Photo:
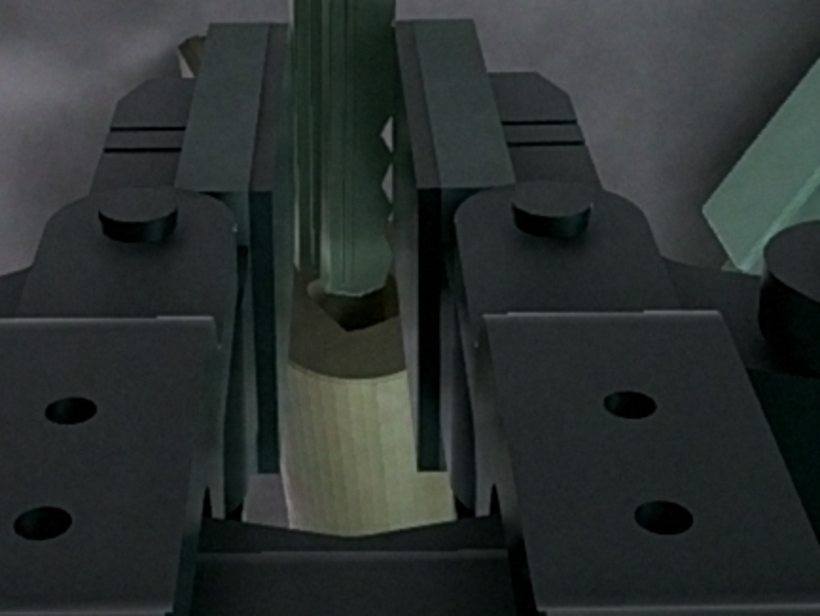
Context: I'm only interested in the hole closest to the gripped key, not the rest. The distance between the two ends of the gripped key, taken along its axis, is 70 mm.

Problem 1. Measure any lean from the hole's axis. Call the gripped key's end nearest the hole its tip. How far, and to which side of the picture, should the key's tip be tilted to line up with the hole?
5° to the right
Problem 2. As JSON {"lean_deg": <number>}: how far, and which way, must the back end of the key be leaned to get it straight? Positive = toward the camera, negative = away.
{"lean_deg": 16}
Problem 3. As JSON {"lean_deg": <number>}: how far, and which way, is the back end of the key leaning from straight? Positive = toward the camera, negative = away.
{"lean_deg": -16}
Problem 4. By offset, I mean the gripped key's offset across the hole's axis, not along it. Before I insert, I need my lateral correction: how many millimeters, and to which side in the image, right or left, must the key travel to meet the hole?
2 mm, right
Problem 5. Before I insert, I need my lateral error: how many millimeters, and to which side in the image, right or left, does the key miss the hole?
2 mm, left
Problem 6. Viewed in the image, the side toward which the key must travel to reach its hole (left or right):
Right
